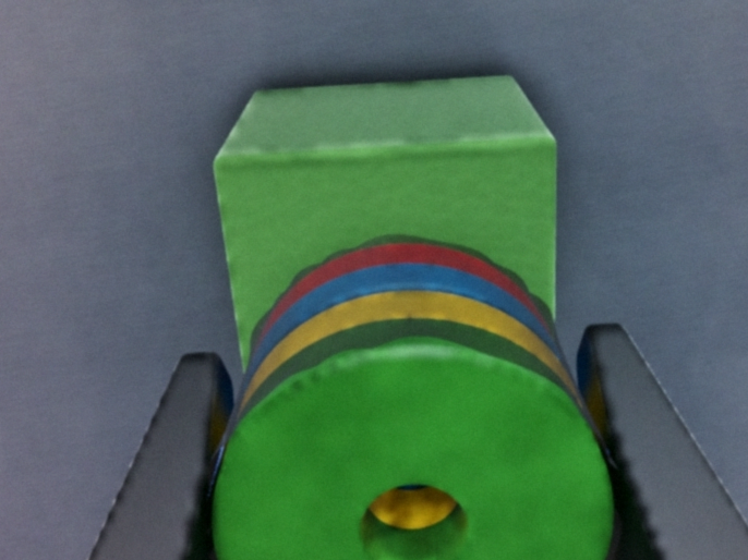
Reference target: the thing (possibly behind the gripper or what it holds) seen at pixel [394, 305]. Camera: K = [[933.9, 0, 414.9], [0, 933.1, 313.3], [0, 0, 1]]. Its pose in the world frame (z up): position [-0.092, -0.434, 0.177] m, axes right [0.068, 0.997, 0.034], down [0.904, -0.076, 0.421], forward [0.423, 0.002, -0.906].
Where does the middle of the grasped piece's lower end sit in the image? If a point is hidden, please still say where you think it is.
(404, 385)
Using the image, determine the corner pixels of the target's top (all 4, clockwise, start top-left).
(206, 163), (555, 137), (557, 427), (254, 450)
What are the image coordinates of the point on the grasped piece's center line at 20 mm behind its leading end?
(408, 464)
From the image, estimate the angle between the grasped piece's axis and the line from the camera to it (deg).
28°
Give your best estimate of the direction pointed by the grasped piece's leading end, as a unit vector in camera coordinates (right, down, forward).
[-0.03, -0.39, 0.92]
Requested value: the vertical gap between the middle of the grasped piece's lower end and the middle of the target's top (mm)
49 mm
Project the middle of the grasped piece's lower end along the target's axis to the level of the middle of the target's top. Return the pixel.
(398, 254)
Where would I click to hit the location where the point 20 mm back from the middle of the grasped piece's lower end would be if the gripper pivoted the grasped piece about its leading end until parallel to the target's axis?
(408, 469)
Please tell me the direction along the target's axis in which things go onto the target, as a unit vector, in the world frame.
[0.00, 0.00, -1.00]
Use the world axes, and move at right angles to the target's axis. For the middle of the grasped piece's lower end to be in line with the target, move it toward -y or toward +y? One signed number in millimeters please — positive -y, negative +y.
2
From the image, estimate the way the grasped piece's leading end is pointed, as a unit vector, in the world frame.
[0.03, 0.00, -1.00]
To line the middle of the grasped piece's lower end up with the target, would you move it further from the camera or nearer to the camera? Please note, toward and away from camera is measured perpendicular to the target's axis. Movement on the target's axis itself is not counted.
Further
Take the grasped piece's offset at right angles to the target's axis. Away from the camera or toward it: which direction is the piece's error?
Toward the camera.
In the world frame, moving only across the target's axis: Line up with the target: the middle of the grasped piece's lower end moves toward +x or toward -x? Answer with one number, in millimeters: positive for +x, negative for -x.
10
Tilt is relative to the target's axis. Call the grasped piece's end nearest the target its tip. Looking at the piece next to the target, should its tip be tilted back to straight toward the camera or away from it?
Its tip should be tilted back toward the camera.
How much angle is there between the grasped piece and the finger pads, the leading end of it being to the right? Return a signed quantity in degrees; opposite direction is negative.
0
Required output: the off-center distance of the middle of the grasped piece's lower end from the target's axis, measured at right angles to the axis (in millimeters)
10 mm
